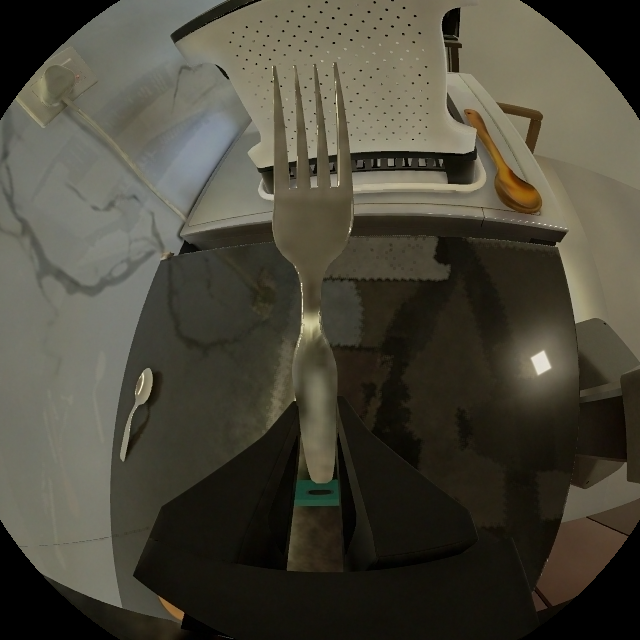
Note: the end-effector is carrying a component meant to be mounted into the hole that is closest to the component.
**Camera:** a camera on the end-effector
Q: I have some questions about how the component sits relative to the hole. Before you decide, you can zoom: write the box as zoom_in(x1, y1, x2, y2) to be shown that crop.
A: zoom_in(290, 410, 390, 510)
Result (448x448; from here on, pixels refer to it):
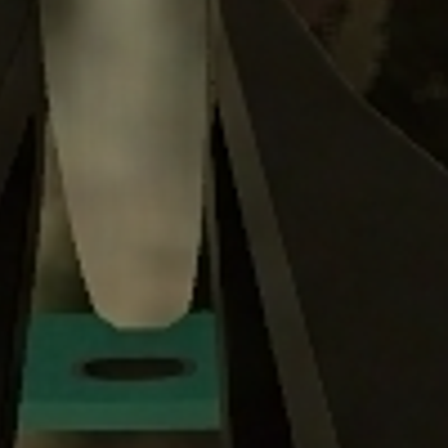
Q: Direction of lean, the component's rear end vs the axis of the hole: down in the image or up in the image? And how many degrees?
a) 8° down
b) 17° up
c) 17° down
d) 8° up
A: b
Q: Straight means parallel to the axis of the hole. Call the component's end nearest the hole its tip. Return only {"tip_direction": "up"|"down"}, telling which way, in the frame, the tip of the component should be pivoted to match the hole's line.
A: {"tip_direction": "up"}
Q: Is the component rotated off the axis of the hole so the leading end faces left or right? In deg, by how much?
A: Left, 4°
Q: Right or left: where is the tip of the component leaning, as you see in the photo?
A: left
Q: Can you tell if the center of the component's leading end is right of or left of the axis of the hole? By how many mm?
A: Right, 5.0 mm
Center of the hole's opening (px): x=133, y=368
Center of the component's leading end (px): x=144, y=327
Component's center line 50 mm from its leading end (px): x=126, y=81
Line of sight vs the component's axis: 29°
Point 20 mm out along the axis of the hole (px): x=117, y=345
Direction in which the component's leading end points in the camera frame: [0.04, 0.91, 0.42]
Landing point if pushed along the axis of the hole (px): x=165, y=367
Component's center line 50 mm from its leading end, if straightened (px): x=87, y=217
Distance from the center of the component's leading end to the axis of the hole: 5.0 mm
